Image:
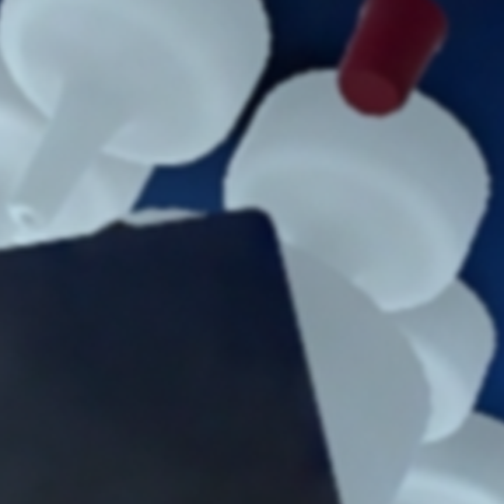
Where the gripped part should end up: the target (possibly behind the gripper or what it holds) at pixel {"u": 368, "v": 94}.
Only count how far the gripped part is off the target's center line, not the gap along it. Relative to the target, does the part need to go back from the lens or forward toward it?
Forward toward the lens, 4.0 mm.
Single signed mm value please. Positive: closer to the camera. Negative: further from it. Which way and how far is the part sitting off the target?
-4.0
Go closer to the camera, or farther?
Closer.
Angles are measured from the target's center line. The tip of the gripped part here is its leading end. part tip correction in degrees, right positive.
-3
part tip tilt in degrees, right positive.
3
